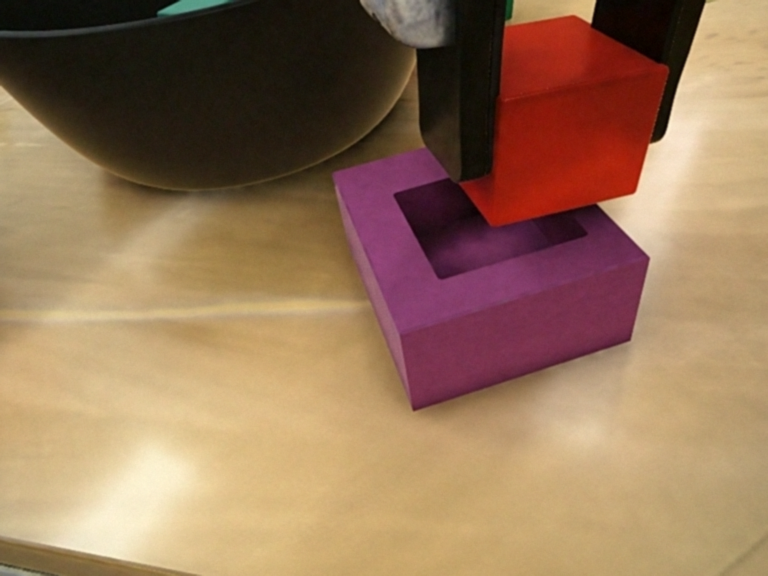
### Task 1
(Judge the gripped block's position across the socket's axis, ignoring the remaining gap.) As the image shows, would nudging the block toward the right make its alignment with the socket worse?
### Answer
Yes

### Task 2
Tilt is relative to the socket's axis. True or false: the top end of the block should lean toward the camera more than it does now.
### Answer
True

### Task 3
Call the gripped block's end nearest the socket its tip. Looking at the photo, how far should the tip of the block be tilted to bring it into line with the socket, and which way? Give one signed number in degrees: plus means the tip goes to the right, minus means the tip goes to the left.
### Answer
4°

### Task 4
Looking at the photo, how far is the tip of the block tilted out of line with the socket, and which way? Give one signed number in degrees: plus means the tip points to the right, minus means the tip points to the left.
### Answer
-4°

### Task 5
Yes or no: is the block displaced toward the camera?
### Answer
No

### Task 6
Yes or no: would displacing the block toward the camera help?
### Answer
Yes

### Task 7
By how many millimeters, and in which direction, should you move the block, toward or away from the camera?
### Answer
5.3 mm toward the camera
